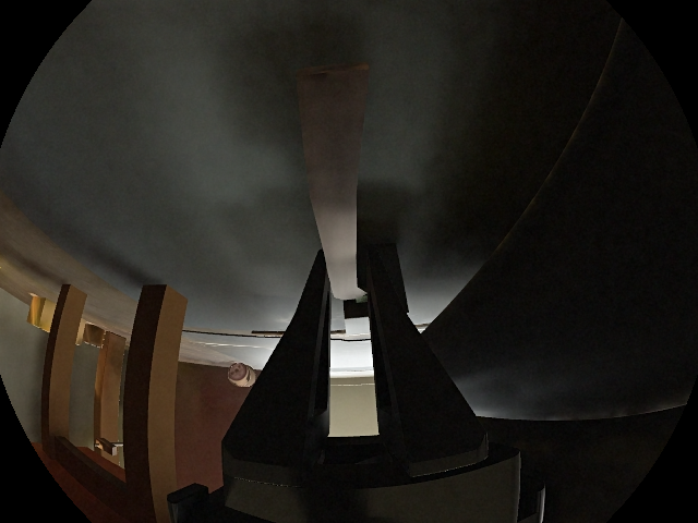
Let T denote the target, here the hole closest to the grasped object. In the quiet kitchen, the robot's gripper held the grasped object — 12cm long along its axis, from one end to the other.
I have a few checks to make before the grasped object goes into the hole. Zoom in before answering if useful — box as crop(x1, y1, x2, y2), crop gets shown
crop(280, 190, 420, 330)
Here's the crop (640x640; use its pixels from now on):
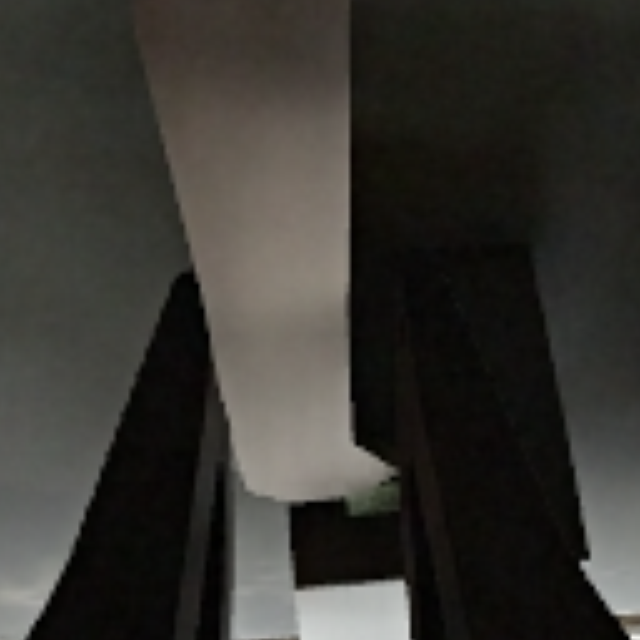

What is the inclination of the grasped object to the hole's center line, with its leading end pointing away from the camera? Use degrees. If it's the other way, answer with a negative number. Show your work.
If it were straight, the grasped object would be seen about 21° from end-on
It's seen about 14° from end-on
Its tail end leans 21 - 14 = 7° toward the camera, so its leading end points away from the camera
Answer: +7

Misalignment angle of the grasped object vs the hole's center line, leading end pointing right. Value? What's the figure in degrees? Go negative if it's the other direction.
-1
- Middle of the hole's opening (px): (418, 494)
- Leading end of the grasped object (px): (319, 490)
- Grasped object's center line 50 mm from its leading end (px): (318, 336)
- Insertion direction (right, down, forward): [0.02, 0.49, 0.87]
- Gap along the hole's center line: 6.6 mm
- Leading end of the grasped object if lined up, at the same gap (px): (422, 475)
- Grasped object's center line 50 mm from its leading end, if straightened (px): (311, 265)
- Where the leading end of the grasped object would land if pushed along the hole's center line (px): (320, 509)
